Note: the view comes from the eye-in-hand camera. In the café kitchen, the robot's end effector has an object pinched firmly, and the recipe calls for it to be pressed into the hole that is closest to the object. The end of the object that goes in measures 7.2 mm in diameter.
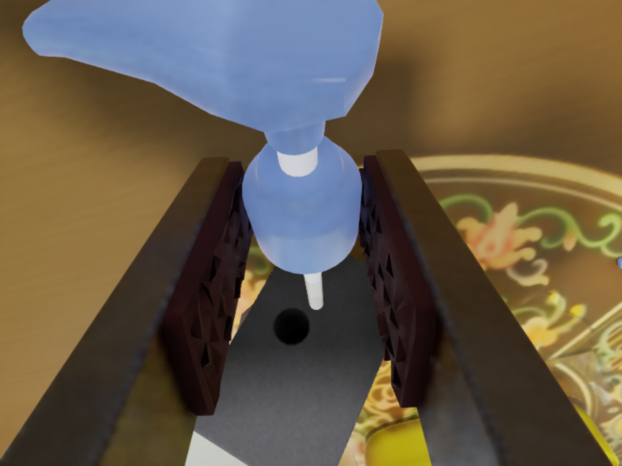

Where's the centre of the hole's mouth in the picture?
[291, 326]
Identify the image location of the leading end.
[316, 302]
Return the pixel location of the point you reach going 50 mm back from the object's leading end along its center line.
[308, 241]
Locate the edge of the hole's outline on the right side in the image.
[309, 326]
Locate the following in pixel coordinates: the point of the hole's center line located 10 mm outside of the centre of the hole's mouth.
[288, 320]
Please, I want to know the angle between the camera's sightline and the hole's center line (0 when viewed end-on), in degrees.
11.3°
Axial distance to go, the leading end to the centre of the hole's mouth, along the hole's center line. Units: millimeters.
Hard to tell from nearly end-on: roughly 1 to 15 mm. A look from the side would settle it.
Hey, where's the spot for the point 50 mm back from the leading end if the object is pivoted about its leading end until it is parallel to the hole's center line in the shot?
[309, 248]
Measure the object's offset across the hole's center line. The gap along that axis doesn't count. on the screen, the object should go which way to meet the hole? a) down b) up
a
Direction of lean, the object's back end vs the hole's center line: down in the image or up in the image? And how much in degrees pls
up, 1.9°
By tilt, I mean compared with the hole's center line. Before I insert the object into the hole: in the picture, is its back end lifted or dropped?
Lifted
